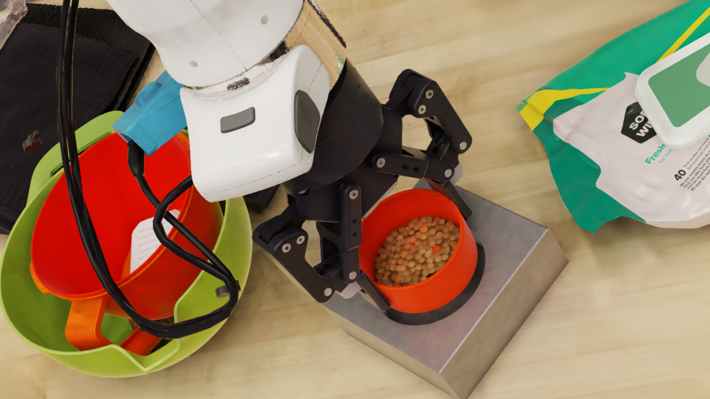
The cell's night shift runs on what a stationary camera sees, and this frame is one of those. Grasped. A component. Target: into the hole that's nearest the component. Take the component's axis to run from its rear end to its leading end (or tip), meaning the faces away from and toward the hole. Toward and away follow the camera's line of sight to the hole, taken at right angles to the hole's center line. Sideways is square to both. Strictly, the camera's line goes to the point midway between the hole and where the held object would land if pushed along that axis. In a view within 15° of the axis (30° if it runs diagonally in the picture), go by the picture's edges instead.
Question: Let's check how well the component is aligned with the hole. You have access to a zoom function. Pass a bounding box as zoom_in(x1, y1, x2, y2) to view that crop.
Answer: zoom_in(330, 180, 530, 380)
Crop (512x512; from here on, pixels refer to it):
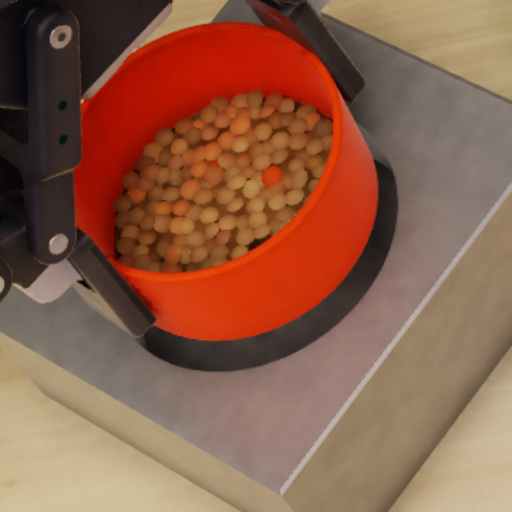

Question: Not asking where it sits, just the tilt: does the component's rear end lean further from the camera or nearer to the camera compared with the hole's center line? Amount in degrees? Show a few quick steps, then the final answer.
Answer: If it were straight, the component would be seen about 40° from end-on
It's seen about 37° from end-on
Its rear end leans 40 - 37 = 3° nearer to the camera, so its leading end points further from the camera
So: Nearer, 3°

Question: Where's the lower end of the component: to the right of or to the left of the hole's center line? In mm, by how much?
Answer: Right, 1.1 mm

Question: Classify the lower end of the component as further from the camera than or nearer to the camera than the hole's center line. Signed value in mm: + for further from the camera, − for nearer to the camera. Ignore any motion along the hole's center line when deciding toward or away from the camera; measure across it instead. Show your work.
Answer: Leading end at (241, 215), hole at (250, 234)
Gap along the axis ≈ 6.2 mm
Pushed straight in, it lands at (251, 228)
Its miss has a component of 4.9 px further from the camera
Scale that way ≈ 3.07 px/mm
Offset = 4.9 / 3.07 = 1.6 mm
So: 1.6
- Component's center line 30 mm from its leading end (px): (201, 154)
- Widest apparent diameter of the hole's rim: 313 px
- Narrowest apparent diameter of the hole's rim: 239 px
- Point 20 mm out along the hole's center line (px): (219, 193)
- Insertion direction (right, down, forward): [0.42, 0.55, 0.72]
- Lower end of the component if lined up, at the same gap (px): (241, 222)
